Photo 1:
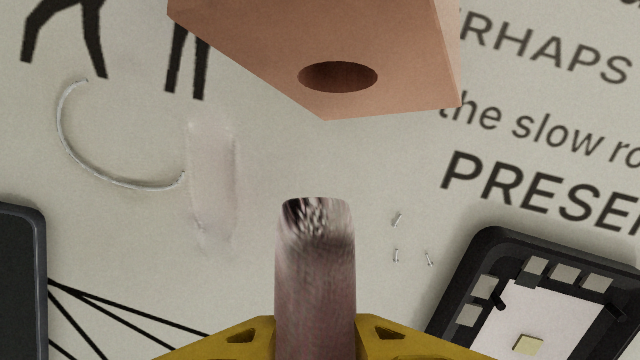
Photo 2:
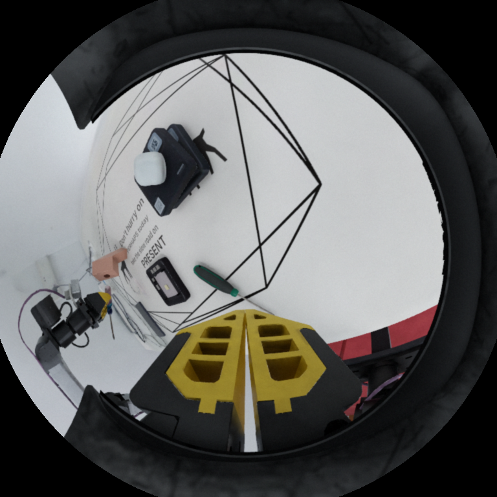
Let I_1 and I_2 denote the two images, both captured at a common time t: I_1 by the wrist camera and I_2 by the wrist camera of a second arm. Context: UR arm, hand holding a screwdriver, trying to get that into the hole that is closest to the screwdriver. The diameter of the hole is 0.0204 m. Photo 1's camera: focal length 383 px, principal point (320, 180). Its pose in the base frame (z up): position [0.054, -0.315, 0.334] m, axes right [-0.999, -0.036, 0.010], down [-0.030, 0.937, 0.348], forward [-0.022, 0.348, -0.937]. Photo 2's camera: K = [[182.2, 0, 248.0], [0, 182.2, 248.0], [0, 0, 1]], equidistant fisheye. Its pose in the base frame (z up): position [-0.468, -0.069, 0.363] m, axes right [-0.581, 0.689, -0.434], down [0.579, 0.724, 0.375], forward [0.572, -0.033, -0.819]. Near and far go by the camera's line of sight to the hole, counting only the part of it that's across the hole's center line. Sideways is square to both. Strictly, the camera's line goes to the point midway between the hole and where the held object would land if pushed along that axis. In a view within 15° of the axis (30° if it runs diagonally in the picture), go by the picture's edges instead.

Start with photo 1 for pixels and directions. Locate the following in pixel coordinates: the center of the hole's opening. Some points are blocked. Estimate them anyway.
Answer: (337, 78)

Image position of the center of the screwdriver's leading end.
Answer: (315, 197)

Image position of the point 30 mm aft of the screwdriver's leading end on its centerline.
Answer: (315, 326)

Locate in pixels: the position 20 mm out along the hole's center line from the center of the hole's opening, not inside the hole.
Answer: (335, 155)

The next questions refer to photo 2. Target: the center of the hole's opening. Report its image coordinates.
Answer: (107, 276)

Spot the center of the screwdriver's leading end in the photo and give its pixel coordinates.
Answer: (107, 286)

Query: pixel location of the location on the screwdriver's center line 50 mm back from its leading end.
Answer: (108, 302)

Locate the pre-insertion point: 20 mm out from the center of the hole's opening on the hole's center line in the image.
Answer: (107, 282)

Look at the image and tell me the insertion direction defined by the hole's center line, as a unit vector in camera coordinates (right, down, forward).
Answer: [-0.41, -0.82, 0.41]

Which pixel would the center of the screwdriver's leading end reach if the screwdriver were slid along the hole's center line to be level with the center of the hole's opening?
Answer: (106, 276)

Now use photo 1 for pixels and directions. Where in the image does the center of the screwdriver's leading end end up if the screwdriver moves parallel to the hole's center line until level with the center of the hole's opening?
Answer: (318, 77)

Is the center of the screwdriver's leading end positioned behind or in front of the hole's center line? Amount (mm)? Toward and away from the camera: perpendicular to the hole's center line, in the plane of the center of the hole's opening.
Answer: In front, 0.5 mm

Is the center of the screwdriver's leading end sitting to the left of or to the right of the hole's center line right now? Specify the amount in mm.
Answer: Left, 4.8 mm

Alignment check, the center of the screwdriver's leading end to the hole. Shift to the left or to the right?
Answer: Right

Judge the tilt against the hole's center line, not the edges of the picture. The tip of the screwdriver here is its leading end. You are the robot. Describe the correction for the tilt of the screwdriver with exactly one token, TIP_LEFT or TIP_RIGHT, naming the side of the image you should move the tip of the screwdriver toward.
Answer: TIP_RIGHT

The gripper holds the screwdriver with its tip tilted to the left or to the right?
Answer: The tip is tilted to the left.

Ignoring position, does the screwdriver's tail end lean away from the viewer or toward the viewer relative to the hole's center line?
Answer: Toward

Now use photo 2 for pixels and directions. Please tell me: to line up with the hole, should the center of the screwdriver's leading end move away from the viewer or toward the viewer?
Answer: Toward

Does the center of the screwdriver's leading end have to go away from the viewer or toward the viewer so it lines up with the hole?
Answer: Toward
